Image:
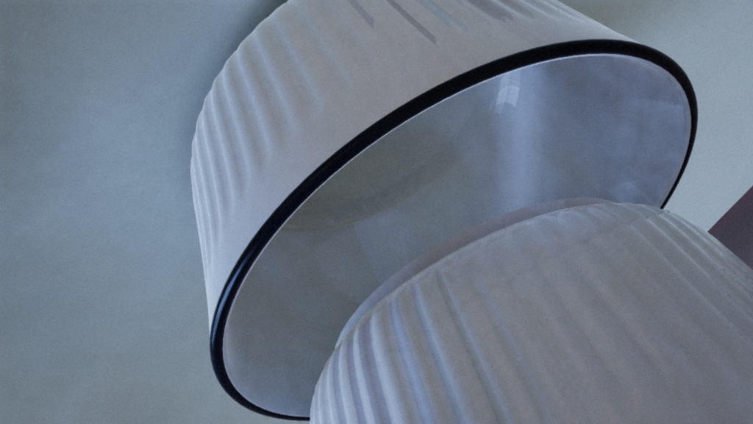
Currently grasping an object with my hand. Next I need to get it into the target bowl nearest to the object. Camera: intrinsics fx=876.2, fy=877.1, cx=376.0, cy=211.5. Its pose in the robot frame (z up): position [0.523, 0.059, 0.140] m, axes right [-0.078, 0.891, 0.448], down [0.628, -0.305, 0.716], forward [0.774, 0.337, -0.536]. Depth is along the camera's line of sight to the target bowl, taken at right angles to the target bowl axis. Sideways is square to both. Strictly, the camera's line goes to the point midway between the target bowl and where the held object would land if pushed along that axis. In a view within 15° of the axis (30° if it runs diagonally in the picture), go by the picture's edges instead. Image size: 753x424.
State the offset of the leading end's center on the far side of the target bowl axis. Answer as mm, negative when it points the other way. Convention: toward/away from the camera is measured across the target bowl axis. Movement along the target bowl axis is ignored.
10.4

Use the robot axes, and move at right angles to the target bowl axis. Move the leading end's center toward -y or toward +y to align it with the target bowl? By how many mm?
-y, 3.3 mm

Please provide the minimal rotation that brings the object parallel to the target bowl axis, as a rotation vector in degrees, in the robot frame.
[-5, -3, 0]

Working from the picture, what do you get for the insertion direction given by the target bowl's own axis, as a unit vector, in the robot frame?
[0.00, 0.00, -1.00]

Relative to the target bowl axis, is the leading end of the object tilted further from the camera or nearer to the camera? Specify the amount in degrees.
nearer, 1 degree

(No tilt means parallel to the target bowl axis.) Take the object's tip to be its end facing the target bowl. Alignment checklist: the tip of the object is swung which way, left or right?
right

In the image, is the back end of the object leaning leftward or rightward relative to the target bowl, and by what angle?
Leftward, 5°
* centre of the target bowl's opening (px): (470, 263)
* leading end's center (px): (488, 303)
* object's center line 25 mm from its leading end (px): (542, 406)
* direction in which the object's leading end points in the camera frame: [-0.37, -0.77, 0.52]
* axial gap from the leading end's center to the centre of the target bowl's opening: 5.2 mm
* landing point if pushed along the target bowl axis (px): (475, 285)
